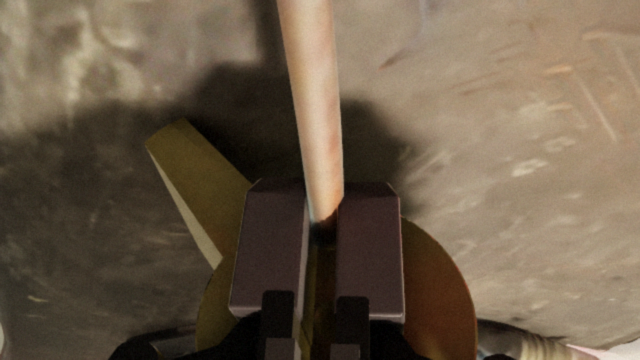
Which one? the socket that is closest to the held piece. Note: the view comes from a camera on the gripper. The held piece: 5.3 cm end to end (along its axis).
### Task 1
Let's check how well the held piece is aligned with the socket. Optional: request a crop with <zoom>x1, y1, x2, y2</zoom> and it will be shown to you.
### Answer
<zoom>220, 100, 480, 360</zoom>
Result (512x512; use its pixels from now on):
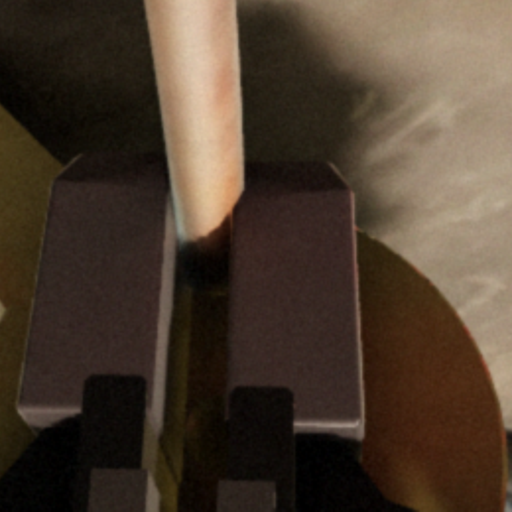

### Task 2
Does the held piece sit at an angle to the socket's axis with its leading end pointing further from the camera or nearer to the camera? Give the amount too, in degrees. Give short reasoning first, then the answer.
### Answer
Leading end at (214,280)
30 mm back along its center line: (189,38)
If it were straight, that would be at (188,45)
The difference has a component of 6.7 px further from the camera
At about 13.62 px/mm, that's 6.7 / 13.62 = 0.5 mm
Its tail end leans asin(0.5 / 30) = 1° that way, so its leading end points nearer to the camera
Answer: 1° nearer

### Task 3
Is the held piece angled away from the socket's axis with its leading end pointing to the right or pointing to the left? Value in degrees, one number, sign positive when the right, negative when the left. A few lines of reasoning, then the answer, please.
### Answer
Leading end at (214,280)
30 mm back along its center line: (189,38)
If it were straight, that would be at (188,45)
The difference has a component of 1.4 px to the right
At about 17.3 px/mm, that's 1.4 / 17.3 = 0.1 mm
Its tail end leans asin(0.1 / 30) = 0° that way
Answer: 0

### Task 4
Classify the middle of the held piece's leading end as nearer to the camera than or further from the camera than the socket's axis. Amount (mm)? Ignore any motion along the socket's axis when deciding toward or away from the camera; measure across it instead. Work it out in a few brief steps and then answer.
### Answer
Leading end at (214,280), socket at (225,433)
Gap along the axis ≈ 13.6 mm
Pushed straight in, it lands at (222,349)
Its miss has a component of 84.3 px further from the camera
Scale that way ≈ 10.9 px/mm
Offset = 84.3 / 10.9 = 7.7 mm
Answer: 7.7 mm further

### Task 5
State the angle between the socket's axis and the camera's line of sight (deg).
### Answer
20

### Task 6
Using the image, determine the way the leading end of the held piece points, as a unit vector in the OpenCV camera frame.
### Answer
[0.06, 0.55, 0.83]
